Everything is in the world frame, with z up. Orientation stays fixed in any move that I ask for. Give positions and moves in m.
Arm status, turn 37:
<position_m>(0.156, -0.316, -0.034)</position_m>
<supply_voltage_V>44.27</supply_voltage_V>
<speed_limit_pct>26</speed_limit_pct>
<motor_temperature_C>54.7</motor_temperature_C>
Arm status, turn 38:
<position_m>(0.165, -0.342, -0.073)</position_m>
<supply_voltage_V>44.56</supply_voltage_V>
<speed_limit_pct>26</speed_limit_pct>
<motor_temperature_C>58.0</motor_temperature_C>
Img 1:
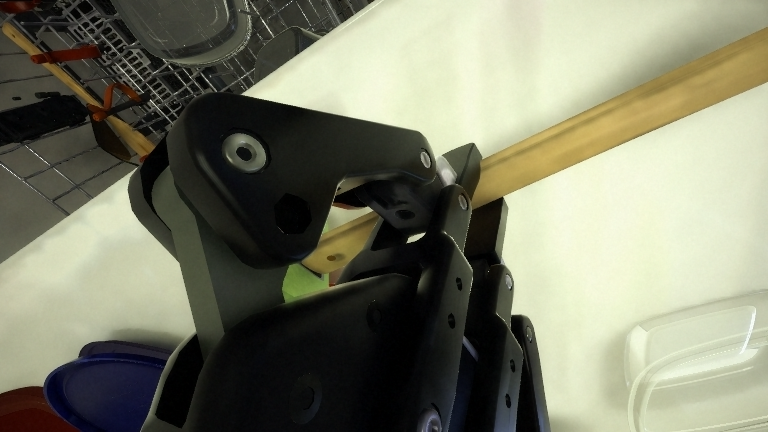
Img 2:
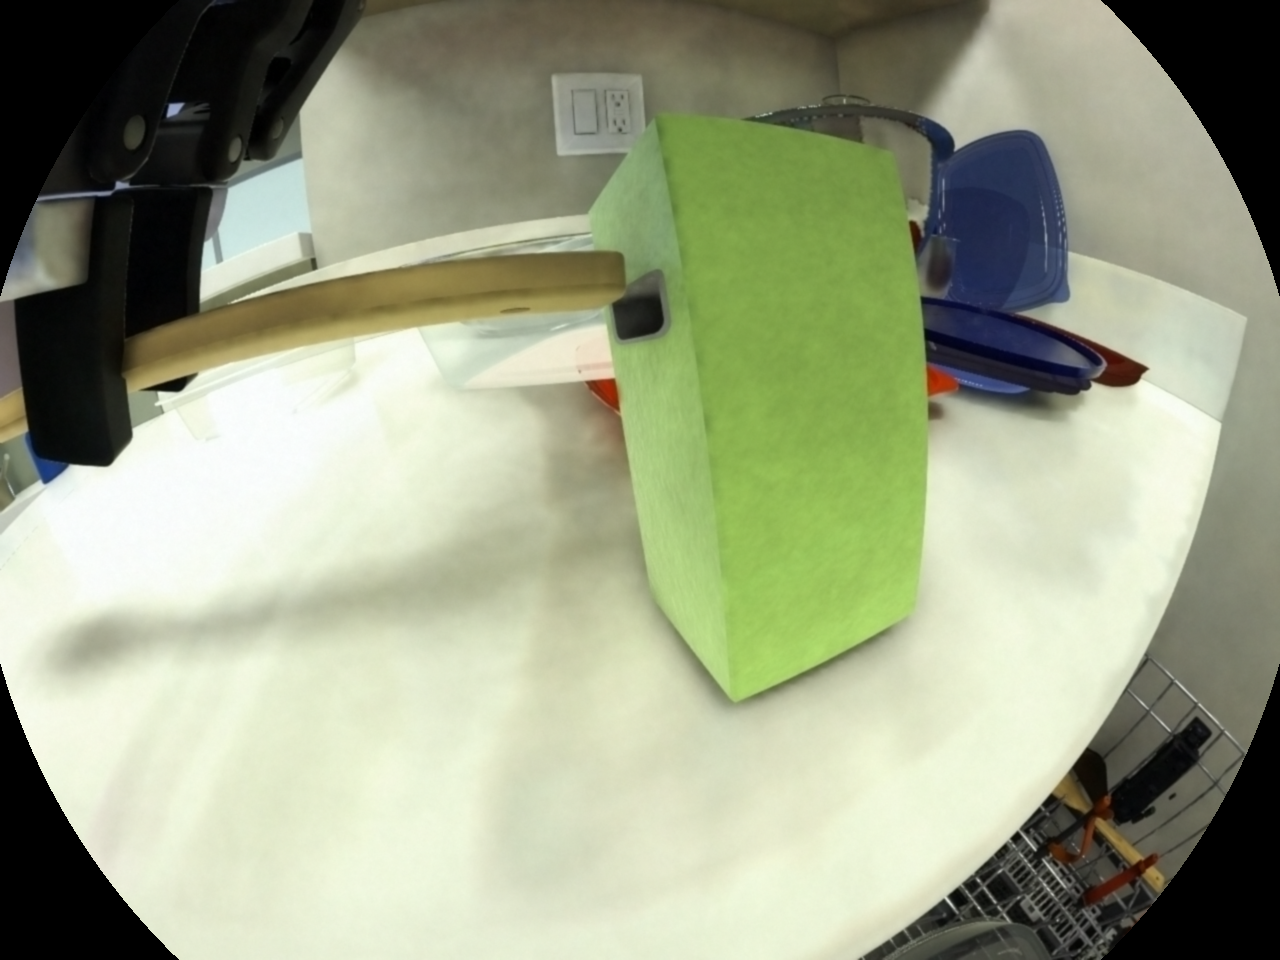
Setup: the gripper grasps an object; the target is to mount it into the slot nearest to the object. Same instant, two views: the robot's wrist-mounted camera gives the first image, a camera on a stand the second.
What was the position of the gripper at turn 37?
(0.156, -0.316, -0.034)
